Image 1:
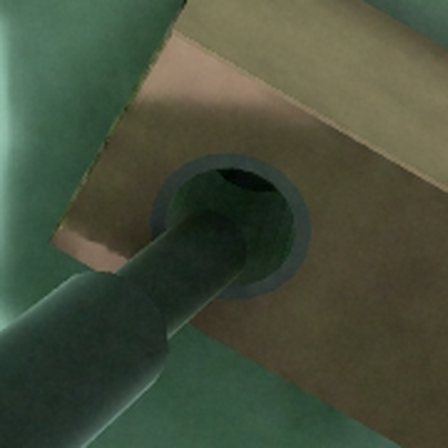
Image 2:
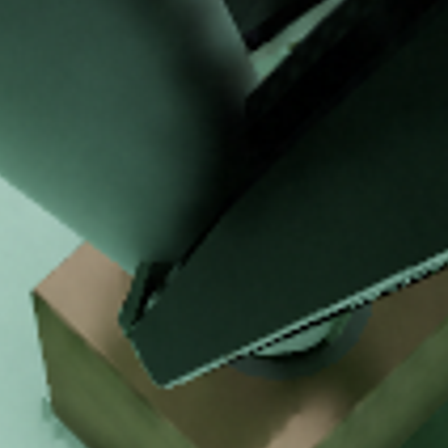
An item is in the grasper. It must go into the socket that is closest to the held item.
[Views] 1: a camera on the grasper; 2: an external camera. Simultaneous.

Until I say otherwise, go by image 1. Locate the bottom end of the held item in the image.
[212, 244]
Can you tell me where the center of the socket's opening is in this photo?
[229, 228]
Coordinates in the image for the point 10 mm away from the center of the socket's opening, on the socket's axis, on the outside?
[214, 272]
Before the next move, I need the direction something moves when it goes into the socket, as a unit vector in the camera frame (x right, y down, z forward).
[0.28, -0.47, 0.84]
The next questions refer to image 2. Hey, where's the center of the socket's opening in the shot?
[279, 289]
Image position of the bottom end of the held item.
[290, 304]
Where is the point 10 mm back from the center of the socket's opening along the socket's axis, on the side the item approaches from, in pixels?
[284, 247]
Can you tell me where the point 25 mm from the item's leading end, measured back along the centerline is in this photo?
[262, 270]
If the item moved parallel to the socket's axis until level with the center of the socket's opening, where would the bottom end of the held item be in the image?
[290, 309]
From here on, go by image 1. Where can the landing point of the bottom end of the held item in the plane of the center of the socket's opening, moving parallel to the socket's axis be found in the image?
[214, 239]
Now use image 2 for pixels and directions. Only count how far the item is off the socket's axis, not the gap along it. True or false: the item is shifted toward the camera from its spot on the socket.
True
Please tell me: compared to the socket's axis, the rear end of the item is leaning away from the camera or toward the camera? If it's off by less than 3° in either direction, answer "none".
toward
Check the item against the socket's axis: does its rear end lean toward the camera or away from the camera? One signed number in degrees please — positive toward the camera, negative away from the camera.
14
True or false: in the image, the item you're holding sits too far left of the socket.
False
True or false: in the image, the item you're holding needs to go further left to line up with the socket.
True
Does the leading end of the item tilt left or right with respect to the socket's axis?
right
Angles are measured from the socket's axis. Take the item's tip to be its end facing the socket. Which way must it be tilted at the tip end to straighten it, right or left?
left
